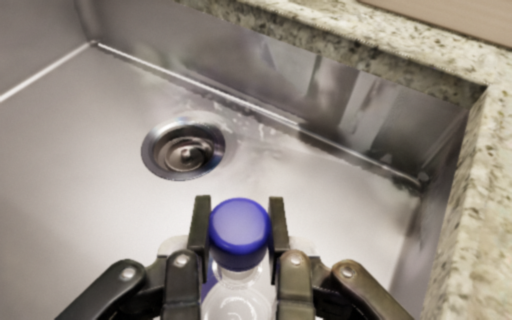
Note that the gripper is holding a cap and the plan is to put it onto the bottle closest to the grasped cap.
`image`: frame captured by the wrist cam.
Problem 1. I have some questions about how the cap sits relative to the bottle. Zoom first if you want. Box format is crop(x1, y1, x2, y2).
crop(170, 210, 280, 320)
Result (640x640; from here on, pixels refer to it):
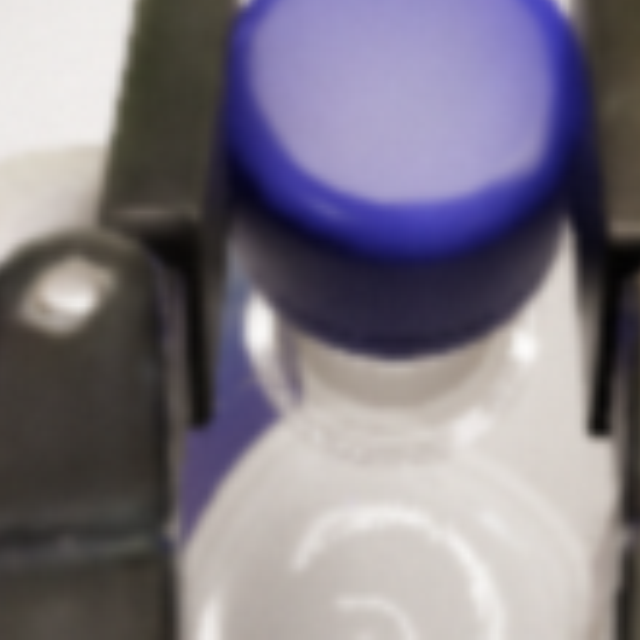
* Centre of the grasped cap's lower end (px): (398, 195)
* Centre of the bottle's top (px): (397, 238)
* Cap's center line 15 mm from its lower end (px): (402, 111)
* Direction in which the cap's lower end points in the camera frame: [-0.06, 0.65, 0.76]
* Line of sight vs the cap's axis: 26°
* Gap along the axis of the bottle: 17 mm
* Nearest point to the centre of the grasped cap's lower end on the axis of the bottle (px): (398, 163)
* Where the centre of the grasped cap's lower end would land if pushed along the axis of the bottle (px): (397, 268)
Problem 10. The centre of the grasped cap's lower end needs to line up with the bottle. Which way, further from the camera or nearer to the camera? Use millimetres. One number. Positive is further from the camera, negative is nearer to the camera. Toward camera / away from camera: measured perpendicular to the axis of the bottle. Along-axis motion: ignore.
3
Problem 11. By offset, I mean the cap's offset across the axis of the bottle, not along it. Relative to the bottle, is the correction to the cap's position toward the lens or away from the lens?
Away from the lens
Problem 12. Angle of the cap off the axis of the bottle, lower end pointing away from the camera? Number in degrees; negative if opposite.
-3
